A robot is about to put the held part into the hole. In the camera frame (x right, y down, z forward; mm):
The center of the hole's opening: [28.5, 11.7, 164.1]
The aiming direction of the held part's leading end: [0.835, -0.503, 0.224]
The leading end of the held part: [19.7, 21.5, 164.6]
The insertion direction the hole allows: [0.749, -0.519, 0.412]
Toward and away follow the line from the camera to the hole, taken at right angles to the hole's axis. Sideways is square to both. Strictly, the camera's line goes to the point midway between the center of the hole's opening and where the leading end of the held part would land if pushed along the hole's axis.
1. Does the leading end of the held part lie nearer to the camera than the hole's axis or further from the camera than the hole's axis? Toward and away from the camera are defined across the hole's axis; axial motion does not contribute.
further
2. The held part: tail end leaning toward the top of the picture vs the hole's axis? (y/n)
yes
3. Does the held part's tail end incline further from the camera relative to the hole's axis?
yes
